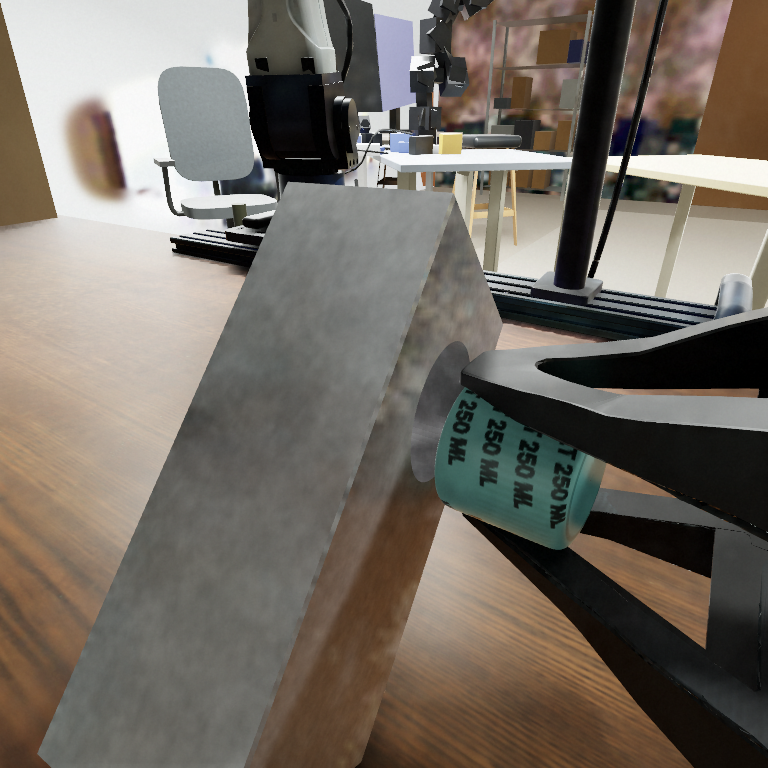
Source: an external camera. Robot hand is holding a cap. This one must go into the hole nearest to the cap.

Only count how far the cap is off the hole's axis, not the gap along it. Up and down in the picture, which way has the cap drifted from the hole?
Down

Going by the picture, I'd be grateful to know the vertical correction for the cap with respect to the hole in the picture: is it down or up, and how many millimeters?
Up, 4 mm

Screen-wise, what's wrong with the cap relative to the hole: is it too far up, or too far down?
It's too far down on the screen.

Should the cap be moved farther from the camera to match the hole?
No

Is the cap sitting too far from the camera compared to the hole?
Yes

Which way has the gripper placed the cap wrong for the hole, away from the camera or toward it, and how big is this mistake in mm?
Away from the camera, 4 mm.

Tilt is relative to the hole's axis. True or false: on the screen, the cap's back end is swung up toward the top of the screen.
False

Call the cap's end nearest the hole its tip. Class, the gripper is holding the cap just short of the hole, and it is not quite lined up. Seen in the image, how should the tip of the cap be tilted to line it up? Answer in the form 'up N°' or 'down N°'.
down 3°

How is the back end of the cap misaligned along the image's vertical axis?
Tilted down

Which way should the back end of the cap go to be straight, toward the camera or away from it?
Away from the camera, by 8°.

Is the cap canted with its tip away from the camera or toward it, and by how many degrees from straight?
Tip away from the camera, 8°
